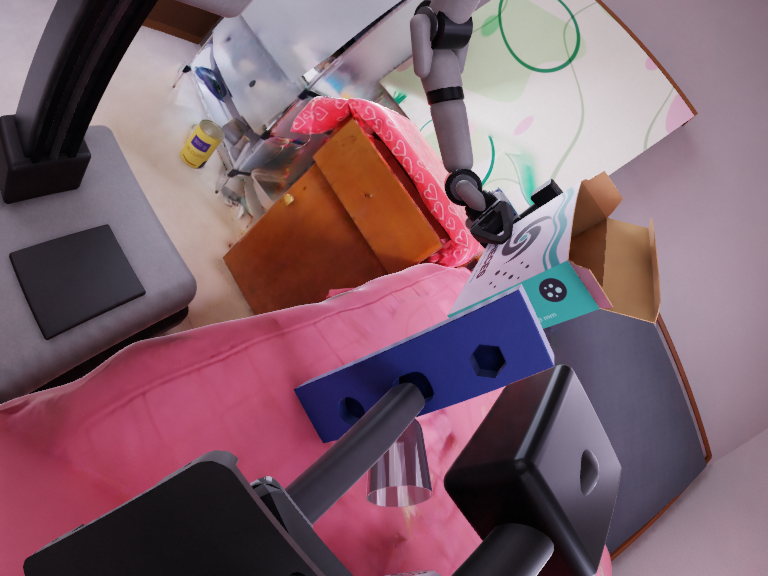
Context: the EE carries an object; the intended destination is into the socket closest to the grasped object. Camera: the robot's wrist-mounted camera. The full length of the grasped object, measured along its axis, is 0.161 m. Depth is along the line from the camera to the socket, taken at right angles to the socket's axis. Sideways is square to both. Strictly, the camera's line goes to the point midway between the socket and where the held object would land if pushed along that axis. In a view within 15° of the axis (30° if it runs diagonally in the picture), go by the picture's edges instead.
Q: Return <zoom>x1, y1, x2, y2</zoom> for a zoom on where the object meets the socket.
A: <zoom>320, 340, 470, 490</zoom>
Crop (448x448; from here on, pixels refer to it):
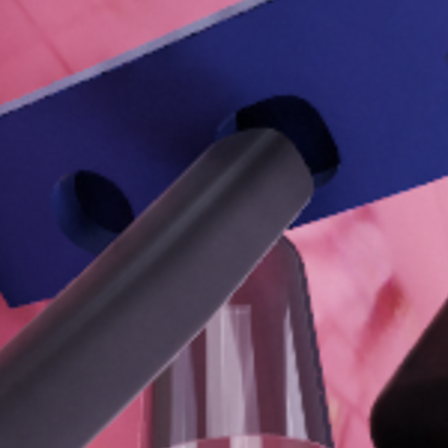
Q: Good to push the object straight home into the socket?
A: No. Tilt the object's tail end 9° towards the camera, pivoting on its leading end. Shift the object 4.6 mm towards the camera. Then guide it straight in.
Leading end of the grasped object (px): [260, 171]
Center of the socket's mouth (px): [276, 150]
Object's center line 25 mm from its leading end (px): [205, 233]
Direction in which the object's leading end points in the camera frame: [0.49, -0.28, 0.83]
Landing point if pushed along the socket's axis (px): [266, 164]
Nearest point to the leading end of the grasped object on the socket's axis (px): [271, 156]
